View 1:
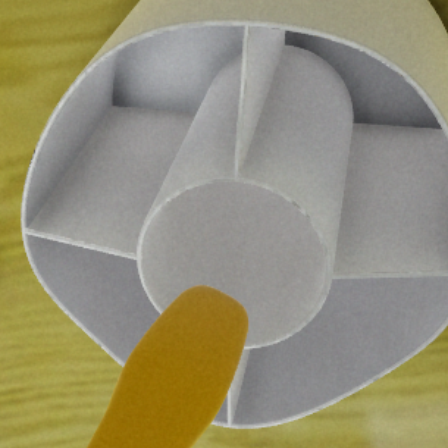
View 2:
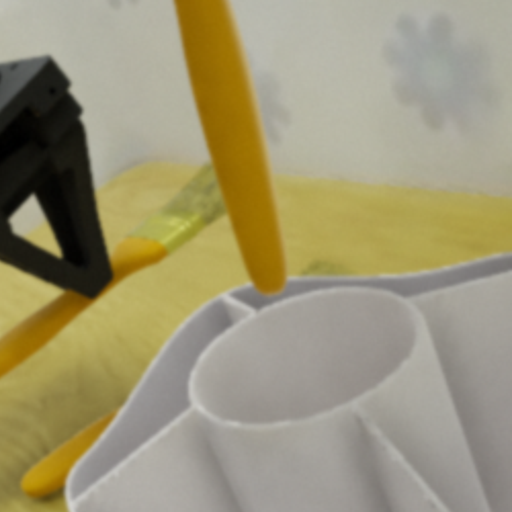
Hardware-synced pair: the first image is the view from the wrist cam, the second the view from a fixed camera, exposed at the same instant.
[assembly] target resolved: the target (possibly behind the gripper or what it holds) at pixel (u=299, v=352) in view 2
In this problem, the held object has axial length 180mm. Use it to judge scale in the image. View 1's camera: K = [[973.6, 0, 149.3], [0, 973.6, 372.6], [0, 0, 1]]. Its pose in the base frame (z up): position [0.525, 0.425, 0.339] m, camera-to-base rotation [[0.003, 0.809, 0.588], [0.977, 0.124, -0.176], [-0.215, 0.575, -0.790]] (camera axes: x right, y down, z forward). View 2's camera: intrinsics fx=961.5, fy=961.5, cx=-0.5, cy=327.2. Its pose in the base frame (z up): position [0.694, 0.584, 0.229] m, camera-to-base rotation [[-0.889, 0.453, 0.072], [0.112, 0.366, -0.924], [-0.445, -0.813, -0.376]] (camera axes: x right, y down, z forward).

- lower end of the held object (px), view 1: (221, 300)
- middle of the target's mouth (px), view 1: (232, 268)
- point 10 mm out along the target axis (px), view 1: (226, 287)
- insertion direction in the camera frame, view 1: [0.22, -0.57, 0.79]
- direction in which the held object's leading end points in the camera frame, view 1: [0.28, -0.44, 0.85]
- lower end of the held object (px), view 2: (274, 289)
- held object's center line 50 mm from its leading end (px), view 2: (216, 59)
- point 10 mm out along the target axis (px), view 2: (284, 314)
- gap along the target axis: 16.4 mm
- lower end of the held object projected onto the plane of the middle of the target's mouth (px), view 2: (299, 351)
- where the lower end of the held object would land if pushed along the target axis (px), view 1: (231, 268)
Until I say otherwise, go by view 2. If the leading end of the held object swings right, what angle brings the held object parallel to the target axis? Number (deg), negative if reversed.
+7
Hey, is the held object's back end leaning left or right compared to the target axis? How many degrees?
right, 7°
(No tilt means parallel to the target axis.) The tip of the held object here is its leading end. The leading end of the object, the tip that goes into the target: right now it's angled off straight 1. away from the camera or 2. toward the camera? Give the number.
2
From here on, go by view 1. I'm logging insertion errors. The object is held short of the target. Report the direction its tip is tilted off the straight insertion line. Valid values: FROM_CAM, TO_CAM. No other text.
FROM_CAM
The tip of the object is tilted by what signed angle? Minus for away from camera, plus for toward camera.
-7°
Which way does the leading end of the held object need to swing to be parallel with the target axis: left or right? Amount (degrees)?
left, 5°
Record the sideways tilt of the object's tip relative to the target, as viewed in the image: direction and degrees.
Right, 5°
